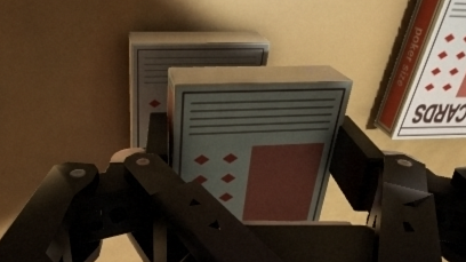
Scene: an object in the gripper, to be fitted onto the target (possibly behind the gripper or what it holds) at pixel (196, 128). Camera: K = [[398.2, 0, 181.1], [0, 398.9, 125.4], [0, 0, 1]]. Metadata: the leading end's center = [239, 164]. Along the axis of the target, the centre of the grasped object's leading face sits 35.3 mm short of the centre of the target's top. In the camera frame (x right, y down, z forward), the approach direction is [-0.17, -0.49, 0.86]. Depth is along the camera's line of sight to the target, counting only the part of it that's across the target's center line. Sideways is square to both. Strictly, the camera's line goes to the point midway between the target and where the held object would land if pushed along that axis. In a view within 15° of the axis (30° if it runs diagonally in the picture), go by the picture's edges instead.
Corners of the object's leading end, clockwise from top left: [167, 66], [330, 64], [292, 237], [163, 248]
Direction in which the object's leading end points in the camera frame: [-0.15, -0.45, 0.88]
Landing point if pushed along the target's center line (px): [219, 125]
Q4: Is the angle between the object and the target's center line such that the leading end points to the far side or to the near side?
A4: Far side
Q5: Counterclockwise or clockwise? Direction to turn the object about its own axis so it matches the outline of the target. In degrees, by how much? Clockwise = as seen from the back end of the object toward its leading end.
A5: 0 deg
